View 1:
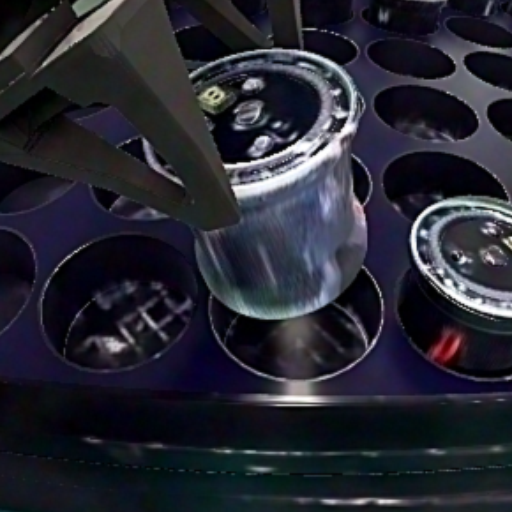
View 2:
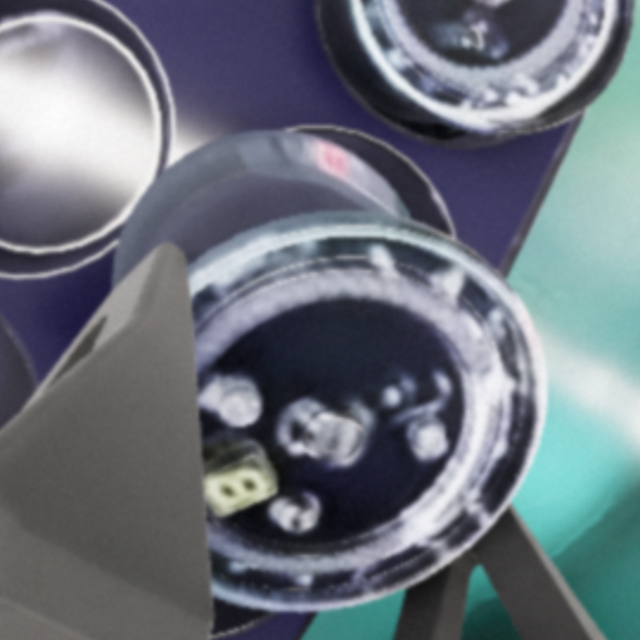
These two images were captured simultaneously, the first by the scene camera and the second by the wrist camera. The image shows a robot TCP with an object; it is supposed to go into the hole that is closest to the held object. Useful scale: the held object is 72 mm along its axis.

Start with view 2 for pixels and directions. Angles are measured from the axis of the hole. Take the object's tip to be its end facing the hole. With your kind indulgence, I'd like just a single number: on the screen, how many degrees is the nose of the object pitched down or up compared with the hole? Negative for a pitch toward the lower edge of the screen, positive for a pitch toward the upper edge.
+12°
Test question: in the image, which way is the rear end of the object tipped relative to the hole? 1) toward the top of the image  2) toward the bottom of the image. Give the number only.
2
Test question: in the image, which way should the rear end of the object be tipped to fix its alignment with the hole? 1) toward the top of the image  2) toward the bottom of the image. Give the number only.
1
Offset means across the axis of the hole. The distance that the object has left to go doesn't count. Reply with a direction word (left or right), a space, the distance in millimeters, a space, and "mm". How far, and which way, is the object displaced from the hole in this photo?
left 16.5 mm
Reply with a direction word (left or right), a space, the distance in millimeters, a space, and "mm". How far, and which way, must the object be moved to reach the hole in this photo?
right 16.5 mm
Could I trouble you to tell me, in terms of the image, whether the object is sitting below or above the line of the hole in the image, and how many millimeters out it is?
Above, 1.6 mm
